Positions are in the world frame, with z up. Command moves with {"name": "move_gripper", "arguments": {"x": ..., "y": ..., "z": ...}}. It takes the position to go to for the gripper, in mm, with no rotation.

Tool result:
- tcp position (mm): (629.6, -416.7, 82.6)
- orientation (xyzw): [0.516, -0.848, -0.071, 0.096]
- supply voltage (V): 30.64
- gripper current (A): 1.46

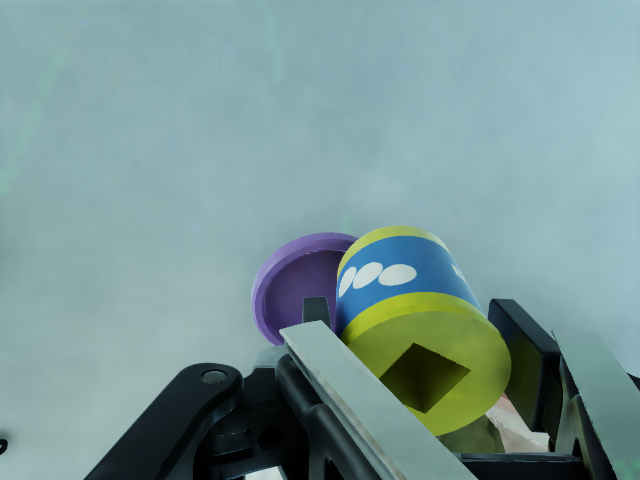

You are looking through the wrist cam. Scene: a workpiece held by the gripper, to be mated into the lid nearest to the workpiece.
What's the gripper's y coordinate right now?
-416.7
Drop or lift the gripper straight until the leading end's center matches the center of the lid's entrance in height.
{"name": "move_gripper", "arguments": {"x": 629.6, "y": -416.7, "z": 74.9}}
